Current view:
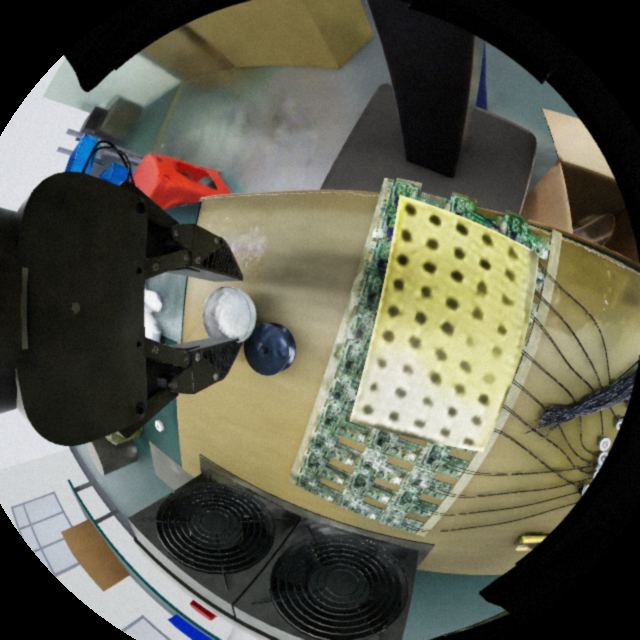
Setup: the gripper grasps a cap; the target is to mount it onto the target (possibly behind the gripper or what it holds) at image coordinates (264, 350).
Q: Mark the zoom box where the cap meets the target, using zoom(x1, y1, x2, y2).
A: zoom(140, 200, 350, 410)
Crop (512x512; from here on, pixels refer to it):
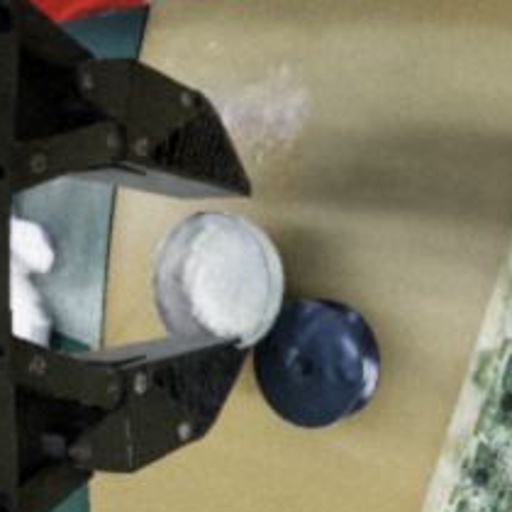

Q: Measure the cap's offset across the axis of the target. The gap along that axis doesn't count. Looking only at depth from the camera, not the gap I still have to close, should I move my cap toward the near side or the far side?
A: Toward the near side.

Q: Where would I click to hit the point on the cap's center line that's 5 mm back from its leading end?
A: (213, 284)

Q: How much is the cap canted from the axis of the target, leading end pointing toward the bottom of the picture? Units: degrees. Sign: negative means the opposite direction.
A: -2

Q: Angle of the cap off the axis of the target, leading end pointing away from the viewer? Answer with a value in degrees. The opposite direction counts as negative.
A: 10

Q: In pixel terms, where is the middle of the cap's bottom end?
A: (221, 283)

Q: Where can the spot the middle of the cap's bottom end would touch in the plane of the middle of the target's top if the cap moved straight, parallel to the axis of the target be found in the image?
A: (231, 283)

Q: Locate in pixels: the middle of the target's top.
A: (303, 365)

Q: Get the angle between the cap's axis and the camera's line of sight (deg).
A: 31

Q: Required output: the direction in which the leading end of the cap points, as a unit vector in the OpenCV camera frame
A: [0.20, -0.05, 0.98]

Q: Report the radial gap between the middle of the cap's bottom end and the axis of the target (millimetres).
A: 38.5
